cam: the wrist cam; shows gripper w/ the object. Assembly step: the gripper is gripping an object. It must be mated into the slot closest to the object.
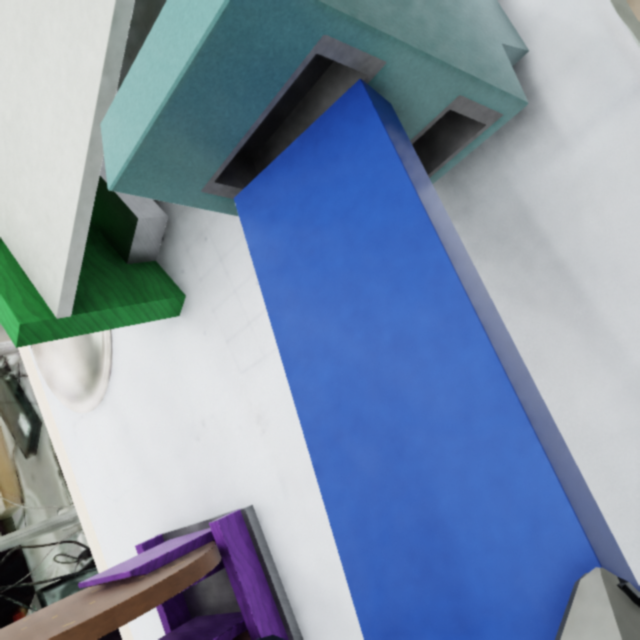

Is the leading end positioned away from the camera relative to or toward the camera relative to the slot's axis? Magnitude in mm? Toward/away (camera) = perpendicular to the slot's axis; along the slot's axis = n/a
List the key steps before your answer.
Leading end at (309, 152), slot at (285, 132)
Gap along the axis ≈ 5.3 mm
Pushed straight in, it lands at (305, 137)
Its miss has a component of 9.8 px away from the camera
Scale that way ≈ 2.34 px/mm
Offset = 9.8 / 2.34 = 4.2 mm
Answer: Away, 4.2 mm
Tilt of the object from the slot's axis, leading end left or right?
Left
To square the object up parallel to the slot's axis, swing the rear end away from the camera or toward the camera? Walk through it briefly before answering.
If it were straight, the object would be seen about 53° from end-on
It's seen about 46° from end-on
Its rear end leans 53 - 46 = 7° toward the camera, so its leading end points away from the camera
Answer: Away
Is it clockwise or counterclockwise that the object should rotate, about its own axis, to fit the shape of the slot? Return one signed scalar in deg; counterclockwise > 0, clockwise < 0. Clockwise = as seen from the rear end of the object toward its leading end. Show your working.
Across its leading end, its midline runs from (250, 206) to (376, 90)
Matched to the slot, that would run from (265, 211) to (361, 81)
So it's rolled about 13° clockwise
Answer: 13
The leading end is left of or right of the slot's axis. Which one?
Right
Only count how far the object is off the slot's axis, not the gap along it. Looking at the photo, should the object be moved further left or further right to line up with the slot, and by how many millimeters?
Further left, 4.9 mm
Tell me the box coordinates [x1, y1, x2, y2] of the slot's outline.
[213, 53, 368, 193]
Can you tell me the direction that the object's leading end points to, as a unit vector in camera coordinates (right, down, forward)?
[-0.28, -0.82, 0.50]
